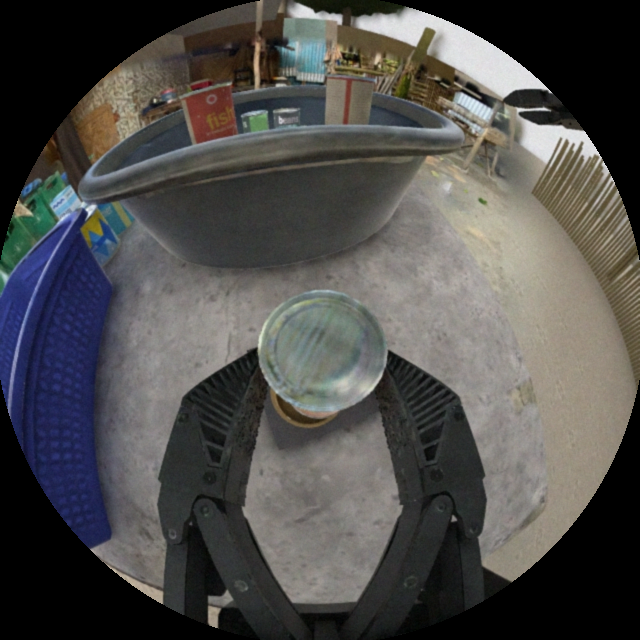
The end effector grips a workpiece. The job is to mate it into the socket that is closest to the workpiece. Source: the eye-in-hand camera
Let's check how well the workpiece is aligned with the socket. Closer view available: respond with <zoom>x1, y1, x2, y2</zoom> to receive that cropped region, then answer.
<zoom>210, 300, 390, 480</zoom>
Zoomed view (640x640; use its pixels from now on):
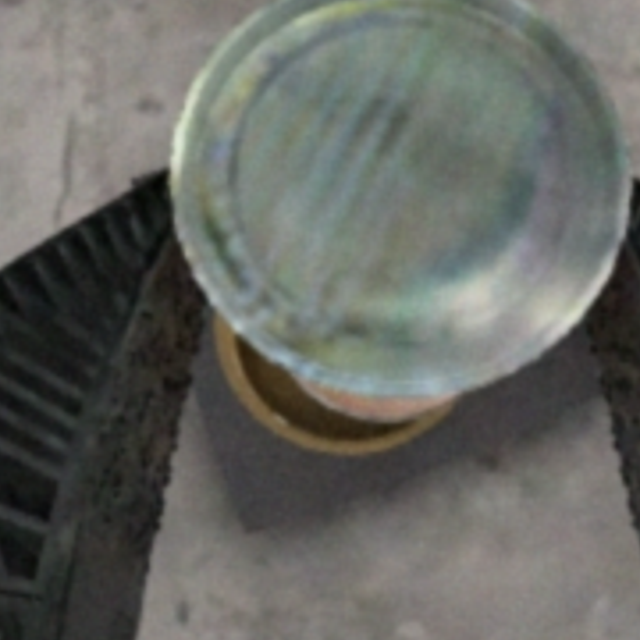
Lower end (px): [388, 303]
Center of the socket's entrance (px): [348, 320]
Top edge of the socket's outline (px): [350, 204]
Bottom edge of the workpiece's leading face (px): [388, 422]
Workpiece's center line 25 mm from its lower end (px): [390, 279]

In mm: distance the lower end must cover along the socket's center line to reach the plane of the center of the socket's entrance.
Hard to tell when looking along the axis: about 0 to 5 mm. A side view would help.
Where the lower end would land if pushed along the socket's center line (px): [388, 303]

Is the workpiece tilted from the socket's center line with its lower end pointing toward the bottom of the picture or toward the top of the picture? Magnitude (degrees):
0°

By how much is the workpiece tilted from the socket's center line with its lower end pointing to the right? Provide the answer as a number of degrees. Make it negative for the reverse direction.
0

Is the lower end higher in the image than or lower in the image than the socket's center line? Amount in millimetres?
Higher, 3.7 mm

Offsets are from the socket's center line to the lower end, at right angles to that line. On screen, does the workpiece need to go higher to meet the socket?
No
